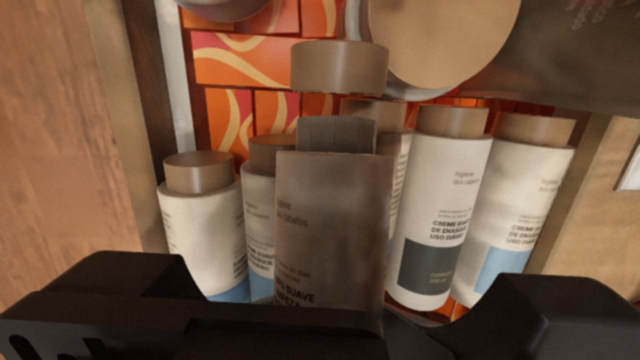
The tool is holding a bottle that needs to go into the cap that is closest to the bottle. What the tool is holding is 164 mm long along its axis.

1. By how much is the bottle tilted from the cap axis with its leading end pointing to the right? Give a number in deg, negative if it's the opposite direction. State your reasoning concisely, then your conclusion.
Leading end at (336, 121)
50 mm back along its center line: (331, 219)
If it were straight, that would be at (330, 212)
The difference has a component of 1.7 px to the right
At about 1.85 px/mm, that's 1.7 / 1.85 = 0.9 mm
Its back end leans asin(0.9 / 50) = 1° that way, so its leading end points to the left
So: -1

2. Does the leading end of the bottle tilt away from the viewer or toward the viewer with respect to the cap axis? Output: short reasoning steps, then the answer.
If it were straight, the bottle would be seen about 96° from end-on
It's seen about 83° from end-on
Its back end leans 96 - 83 = 13° toward the viewer, so its leading end points away from the viewer
So: Away
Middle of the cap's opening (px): (337, 93)
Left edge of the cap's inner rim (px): (294, 91)
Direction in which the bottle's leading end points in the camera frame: [0.04, -0.99, -0.12]
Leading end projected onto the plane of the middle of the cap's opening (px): (338, 93)
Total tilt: 13 deg
